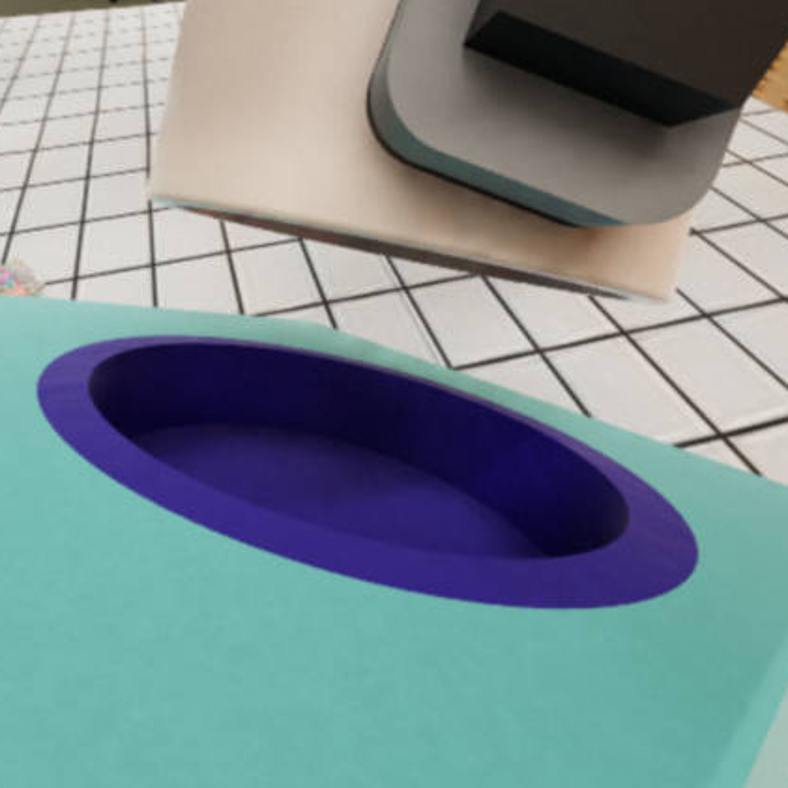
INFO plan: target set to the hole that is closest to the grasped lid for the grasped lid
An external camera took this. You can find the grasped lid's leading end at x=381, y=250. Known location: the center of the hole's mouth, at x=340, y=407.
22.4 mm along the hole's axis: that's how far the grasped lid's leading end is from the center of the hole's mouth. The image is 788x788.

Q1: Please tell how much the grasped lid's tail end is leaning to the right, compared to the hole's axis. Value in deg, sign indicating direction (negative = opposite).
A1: 1
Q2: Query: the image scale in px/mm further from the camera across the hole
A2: 2.0
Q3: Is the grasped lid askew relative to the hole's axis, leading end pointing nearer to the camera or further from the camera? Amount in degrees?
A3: 0 degrees
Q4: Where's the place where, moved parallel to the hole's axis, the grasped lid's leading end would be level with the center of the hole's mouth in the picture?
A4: x=349, y=411
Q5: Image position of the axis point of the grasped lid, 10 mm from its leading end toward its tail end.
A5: x=397, y=178
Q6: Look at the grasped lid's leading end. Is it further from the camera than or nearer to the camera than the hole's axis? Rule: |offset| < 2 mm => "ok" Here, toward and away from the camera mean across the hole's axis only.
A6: ok
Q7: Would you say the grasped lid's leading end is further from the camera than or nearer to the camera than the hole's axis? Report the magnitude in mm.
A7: nearer, 1.0 mm
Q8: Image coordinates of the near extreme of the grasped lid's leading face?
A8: x=387, y=240
